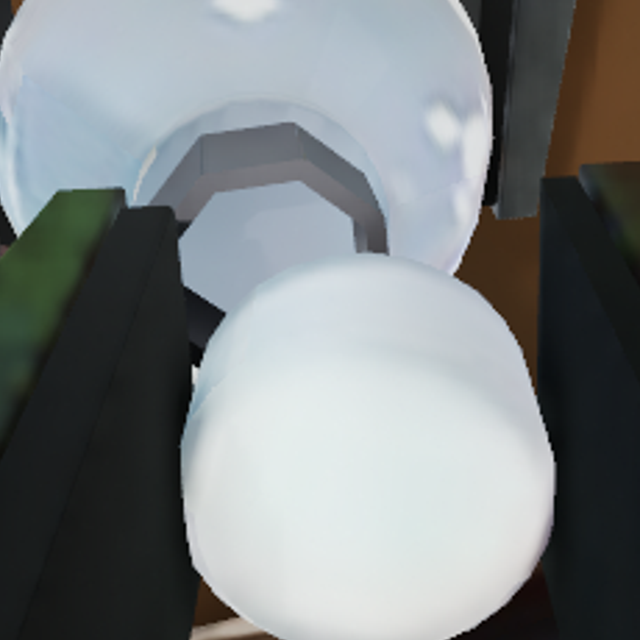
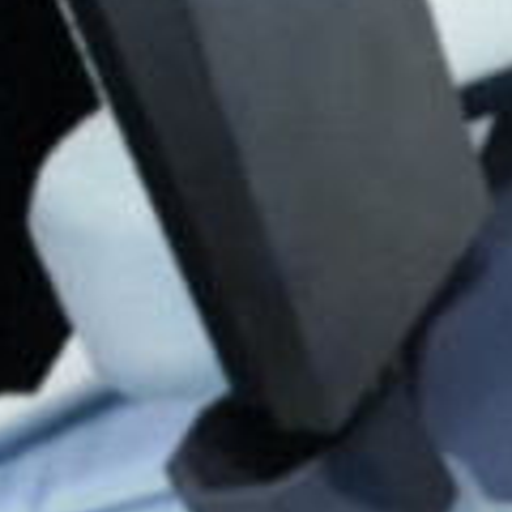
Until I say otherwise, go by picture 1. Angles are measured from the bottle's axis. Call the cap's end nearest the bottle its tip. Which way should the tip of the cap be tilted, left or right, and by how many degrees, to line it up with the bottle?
Left, 7 degrees
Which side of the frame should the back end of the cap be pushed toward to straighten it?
Right
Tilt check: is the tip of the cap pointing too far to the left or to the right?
right
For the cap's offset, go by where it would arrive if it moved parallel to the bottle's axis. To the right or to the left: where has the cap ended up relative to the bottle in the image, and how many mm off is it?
To the right, 4 mm
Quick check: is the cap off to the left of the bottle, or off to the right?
It's off to the right.
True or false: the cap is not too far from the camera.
False
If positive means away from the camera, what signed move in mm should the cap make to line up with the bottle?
-8 mm
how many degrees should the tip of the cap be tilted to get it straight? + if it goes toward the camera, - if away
+2°
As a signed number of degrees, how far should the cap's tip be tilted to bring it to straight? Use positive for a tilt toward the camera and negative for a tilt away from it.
+2°
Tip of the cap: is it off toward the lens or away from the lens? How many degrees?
Away from the lens, 2°
